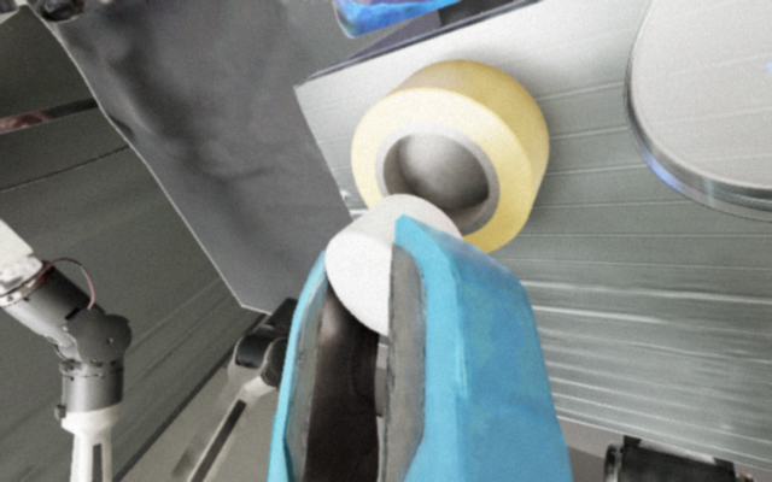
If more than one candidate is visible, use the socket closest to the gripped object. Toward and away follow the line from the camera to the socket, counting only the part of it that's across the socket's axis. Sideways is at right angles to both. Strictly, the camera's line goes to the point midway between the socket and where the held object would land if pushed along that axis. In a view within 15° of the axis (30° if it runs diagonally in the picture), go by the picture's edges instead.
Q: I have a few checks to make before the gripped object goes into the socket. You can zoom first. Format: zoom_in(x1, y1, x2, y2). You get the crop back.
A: zoom_in(250, 30, 570, 350)
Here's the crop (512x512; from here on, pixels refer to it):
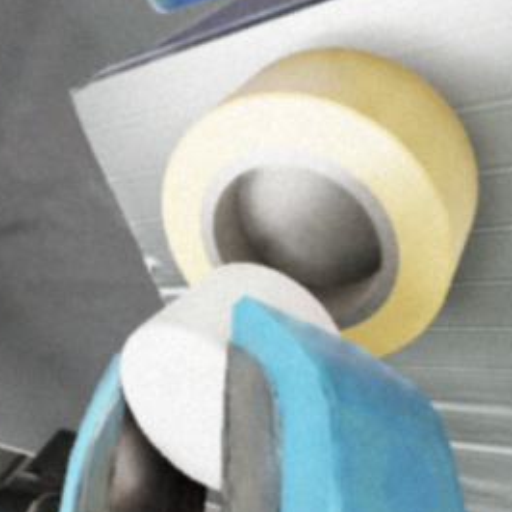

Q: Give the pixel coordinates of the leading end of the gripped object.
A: [264, 348]

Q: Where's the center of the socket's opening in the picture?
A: [292, 248]

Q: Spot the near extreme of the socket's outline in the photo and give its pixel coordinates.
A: [335, 180]

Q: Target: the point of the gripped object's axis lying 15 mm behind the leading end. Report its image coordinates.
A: [224, 385]

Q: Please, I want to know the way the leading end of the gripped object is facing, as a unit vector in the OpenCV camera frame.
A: [0.58, -0.48, 0.66]

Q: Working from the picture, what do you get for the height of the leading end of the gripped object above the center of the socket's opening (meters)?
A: 0.0261 m

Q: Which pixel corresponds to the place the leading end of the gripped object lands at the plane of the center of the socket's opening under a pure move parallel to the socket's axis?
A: [306, 281]

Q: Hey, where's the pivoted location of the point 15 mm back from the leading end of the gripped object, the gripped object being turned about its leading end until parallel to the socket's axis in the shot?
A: [234, 395]

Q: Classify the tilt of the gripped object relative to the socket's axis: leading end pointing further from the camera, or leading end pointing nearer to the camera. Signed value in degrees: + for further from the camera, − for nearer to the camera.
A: 2

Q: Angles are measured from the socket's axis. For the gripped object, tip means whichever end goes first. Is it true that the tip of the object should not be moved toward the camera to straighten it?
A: No

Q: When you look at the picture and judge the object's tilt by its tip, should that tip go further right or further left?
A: The tip should go further left.

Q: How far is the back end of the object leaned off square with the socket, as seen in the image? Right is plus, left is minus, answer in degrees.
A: -11°

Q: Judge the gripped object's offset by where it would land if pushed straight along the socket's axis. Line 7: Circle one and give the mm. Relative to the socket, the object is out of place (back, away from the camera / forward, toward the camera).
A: Back, away from the camera, 6.0 mm

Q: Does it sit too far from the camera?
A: Yes.
